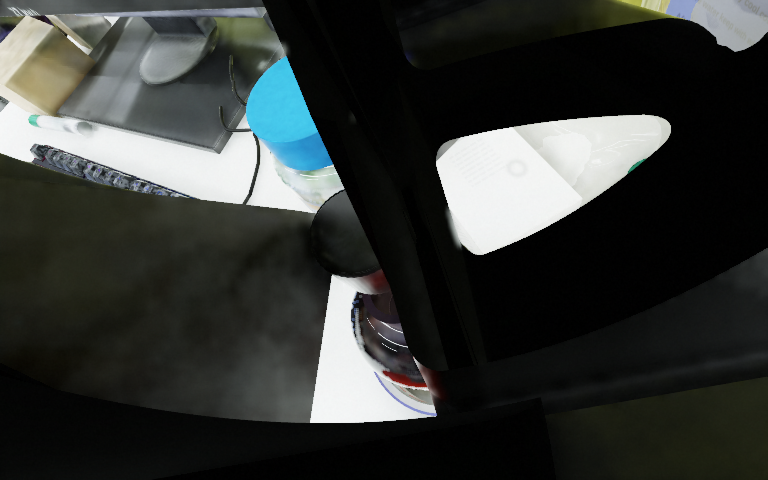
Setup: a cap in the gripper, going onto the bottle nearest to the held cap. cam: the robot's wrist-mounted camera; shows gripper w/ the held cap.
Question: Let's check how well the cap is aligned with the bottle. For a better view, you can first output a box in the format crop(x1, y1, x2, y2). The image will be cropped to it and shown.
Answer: crop(270, 160, 470, 360)
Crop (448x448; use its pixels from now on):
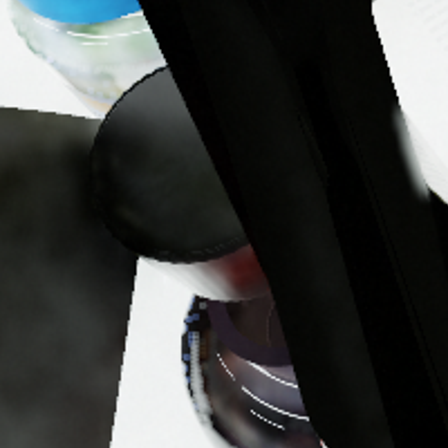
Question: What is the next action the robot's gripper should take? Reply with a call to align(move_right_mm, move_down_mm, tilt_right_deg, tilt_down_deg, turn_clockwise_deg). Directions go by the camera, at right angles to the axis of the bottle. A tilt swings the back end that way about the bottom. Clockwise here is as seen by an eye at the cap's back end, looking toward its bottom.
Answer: align(3.0, 9.2, -2, -3, 0)
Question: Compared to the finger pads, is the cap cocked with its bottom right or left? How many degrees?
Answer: 0 degrees
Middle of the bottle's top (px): (279, 289)
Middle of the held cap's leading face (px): (238, 206)
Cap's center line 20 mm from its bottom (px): (192, 151)
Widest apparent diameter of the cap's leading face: 195 px
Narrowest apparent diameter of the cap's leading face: 175 px
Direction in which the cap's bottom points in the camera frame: [0.24, 0.35, 0.90]
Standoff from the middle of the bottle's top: 10.4 mm
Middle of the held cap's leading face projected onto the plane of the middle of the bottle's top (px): (259, 231)
